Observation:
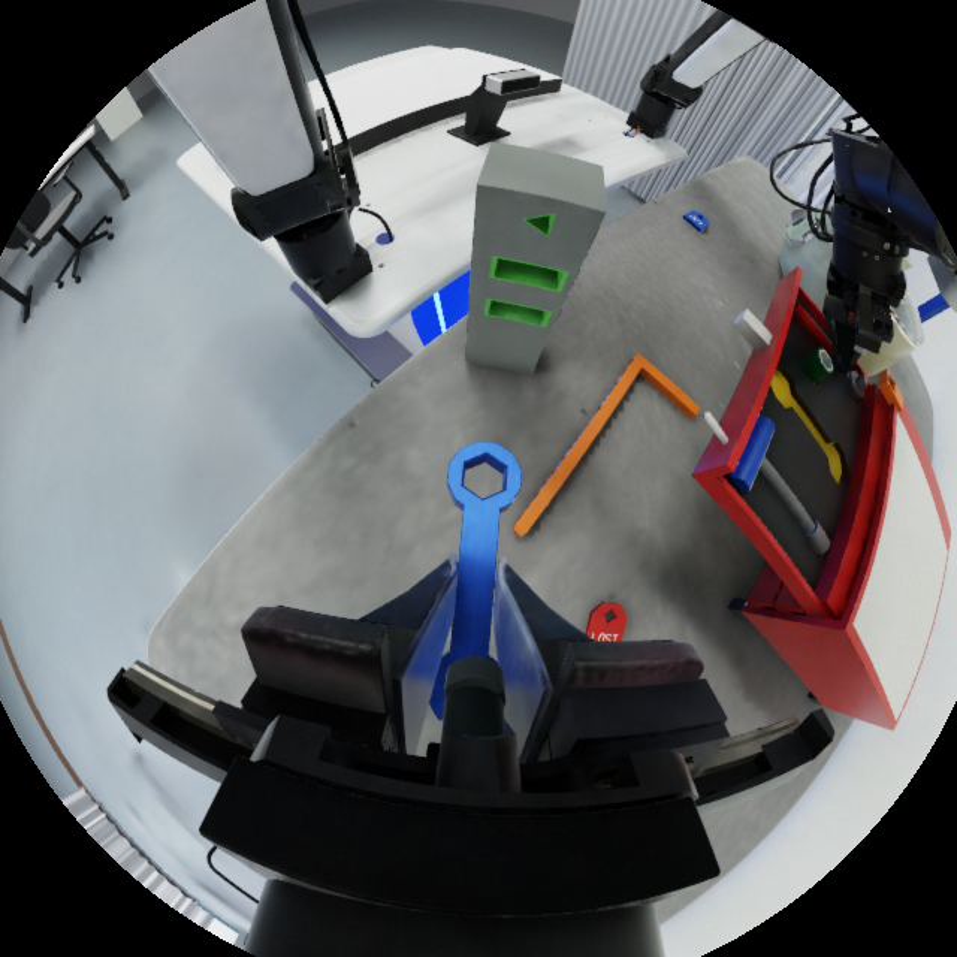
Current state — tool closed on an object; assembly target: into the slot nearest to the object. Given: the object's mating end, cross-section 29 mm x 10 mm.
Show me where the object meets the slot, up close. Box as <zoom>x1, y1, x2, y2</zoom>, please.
<zoom>170, 190, 750, 770</zoom>
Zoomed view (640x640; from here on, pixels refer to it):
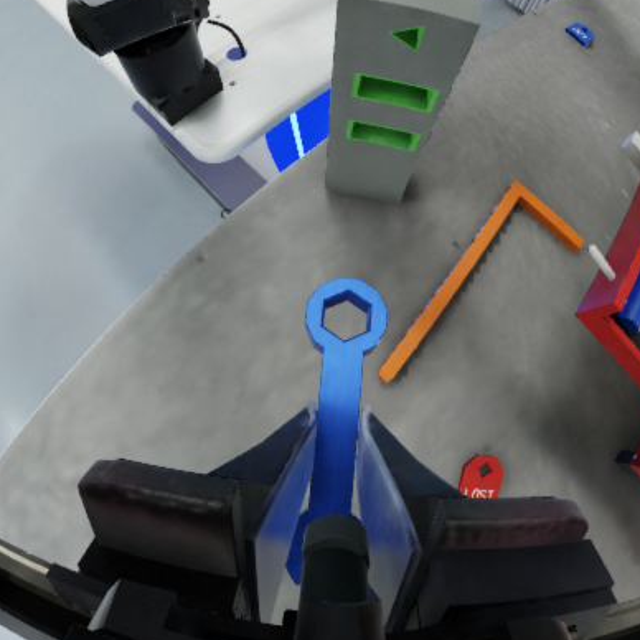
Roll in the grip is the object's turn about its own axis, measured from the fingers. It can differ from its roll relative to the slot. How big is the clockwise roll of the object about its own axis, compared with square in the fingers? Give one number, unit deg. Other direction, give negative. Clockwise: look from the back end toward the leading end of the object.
+1.1
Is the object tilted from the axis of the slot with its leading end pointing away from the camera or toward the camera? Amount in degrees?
Away, 9.3 degrees
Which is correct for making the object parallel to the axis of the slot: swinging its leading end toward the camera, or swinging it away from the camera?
Toward
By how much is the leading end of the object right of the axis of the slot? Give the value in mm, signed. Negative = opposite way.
-5.9
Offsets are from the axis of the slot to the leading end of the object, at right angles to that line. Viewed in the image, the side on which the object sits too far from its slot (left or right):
Left
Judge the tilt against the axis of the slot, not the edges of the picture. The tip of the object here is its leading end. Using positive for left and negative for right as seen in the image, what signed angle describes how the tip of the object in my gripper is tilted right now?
4.8°
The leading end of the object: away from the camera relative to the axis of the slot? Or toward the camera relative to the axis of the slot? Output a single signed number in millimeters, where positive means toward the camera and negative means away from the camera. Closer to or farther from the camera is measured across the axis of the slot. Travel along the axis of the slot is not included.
-0.2
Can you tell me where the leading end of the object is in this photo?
(348, 283)
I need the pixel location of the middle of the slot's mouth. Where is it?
(394, 93)
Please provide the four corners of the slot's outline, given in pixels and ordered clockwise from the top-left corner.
(360, 75), (433, 91), (425, 110), (357, 96)
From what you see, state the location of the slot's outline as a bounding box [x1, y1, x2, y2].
[357, 75, 433, 110]
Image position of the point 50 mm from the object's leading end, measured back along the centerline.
(337, 417)
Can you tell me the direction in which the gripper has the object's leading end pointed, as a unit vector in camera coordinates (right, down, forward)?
[0.09, -0.94, 0.33]
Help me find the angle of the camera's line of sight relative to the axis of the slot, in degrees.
47.4 degrees
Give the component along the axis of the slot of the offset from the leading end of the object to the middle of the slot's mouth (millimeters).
96.6 mm
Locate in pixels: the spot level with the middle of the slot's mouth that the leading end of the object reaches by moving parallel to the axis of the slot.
(382, 91)
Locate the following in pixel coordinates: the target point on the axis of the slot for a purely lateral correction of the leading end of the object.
(364, 286)
